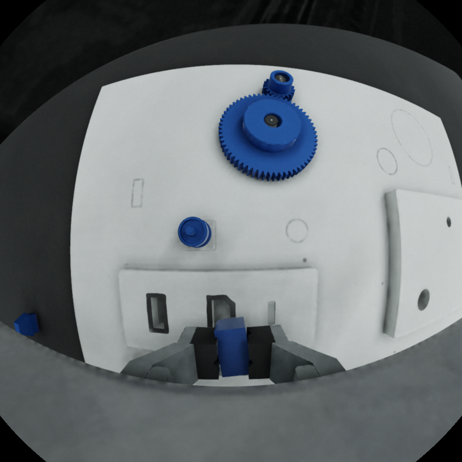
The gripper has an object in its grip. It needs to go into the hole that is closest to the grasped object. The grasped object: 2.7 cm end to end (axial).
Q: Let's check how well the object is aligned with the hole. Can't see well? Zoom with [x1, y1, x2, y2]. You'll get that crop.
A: [170, 280, 280, 390]
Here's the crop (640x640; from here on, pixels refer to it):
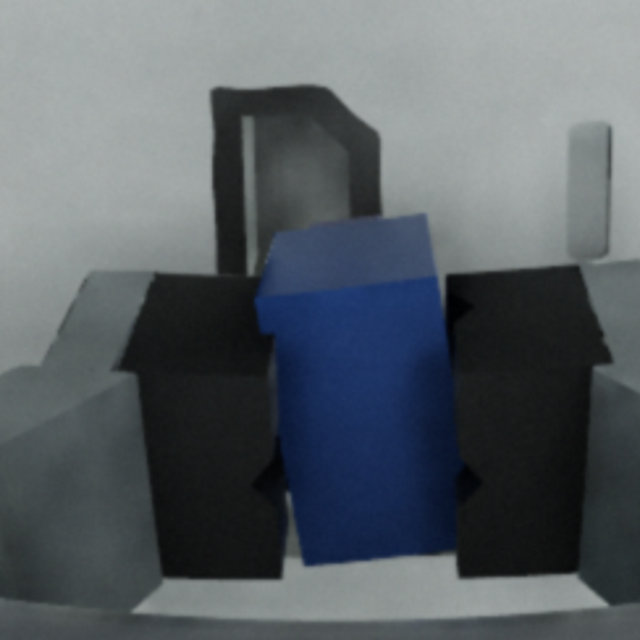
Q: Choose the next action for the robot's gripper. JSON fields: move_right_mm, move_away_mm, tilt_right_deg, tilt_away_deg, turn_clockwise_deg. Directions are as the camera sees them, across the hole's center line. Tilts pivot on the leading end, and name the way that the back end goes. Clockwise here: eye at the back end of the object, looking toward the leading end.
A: {"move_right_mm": -7.3, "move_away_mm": -5.7, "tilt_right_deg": 1, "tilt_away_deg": 5, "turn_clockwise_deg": 0}
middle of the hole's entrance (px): [296, 209]
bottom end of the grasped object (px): [369, 306]
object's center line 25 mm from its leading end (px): [368, 419]
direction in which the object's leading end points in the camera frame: [0.02, 0.17, 0.99]
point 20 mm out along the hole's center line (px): [282, 289]
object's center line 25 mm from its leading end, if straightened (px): [370, 445]
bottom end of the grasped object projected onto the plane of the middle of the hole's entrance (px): [369, 269]
